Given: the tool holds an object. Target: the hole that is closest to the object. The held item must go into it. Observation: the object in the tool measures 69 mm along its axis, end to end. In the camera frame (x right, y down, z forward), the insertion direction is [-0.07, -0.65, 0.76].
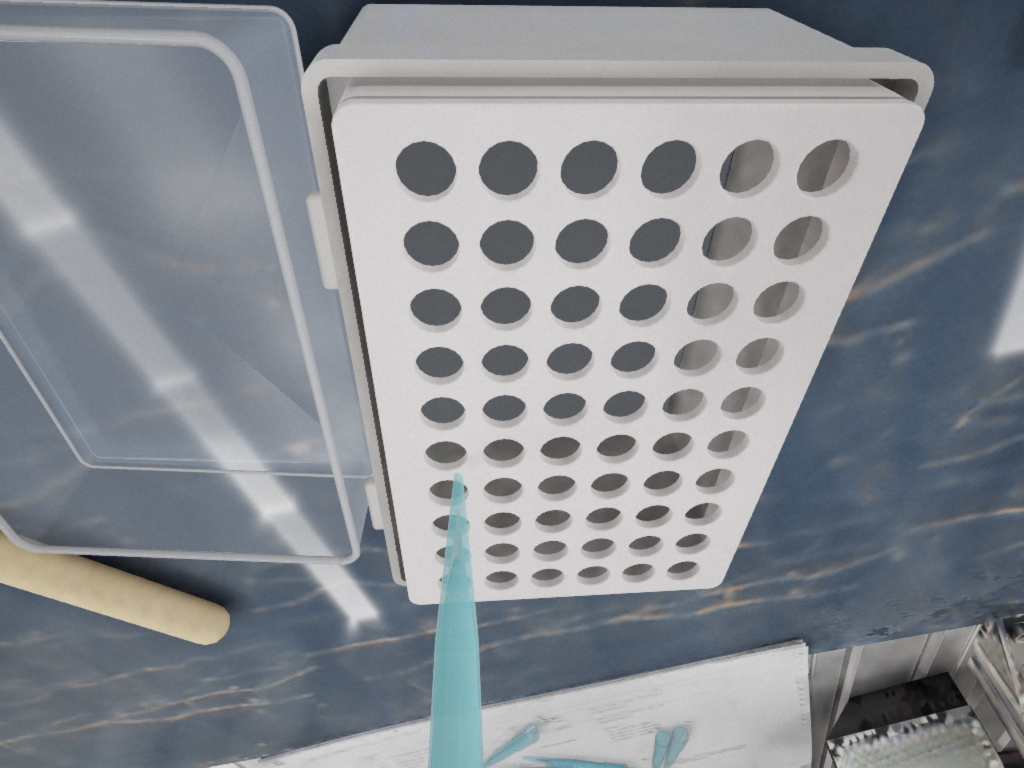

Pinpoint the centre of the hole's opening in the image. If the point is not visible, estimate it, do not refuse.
(445, 456)

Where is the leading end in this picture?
(458, 475)

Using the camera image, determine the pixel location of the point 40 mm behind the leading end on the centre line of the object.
(456, 705)

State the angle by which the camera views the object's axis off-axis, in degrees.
48°

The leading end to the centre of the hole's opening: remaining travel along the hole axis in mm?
3 mm

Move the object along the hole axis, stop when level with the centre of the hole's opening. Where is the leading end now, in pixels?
(458, 464)

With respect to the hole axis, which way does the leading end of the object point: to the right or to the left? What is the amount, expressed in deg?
Right, 1°

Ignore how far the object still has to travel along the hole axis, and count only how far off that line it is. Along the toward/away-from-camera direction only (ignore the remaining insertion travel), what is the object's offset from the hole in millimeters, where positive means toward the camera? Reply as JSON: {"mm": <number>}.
{"mm": -2}

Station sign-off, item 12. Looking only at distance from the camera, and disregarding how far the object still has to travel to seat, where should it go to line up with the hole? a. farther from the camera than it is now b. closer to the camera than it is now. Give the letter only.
b

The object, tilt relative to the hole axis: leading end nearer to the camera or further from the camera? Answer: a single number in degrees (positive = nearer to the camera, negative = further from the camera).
0
